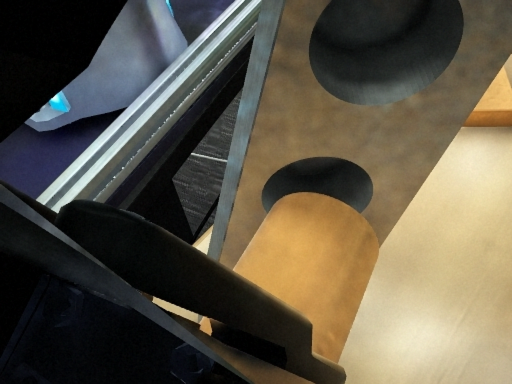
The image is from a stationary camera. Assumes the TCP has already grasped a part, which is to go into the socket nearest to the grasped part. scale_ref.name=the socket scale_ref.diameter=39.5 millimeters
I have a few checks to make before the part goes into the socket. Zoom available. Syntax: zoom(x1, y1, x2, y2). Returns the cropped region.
zoom(150, 114, 420, 384)
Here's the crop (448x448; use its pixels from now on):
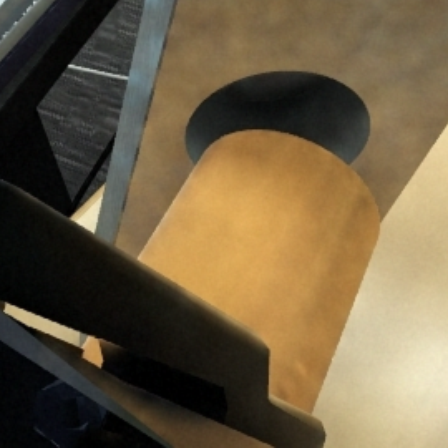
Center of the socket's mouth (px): [277, 136]
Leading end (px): [285, 202]
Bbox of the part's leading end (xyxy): [198, 127, 381, 268]
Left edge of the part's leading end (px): [198, 183]
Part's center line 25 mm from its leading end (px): [237, 299]
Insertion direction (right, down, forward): [-0.01, -0.76, 0.65]
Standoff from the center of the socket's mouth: 17 mm
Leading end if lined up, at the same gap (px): [284, 202]
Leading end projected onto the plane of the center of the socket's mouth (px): [278, 136]
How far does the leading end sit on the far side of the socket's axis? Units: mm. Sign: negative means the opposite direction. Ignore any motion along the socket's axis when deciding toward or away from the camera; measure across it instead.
0
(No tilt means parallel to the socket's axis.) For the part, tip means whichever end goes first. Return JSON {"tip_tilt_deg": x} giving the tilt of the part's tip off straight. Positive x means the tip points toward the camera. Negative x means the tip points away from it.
{"tip_tilt_deg": -9}
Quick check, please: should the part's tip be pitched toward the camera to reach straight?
Yes
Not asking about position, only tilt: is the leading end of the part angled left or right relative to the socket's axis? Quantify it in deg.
Right, 25°
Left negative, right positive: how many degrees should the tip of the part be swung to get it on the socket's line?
-25°
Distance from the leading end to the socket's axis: 0 mm
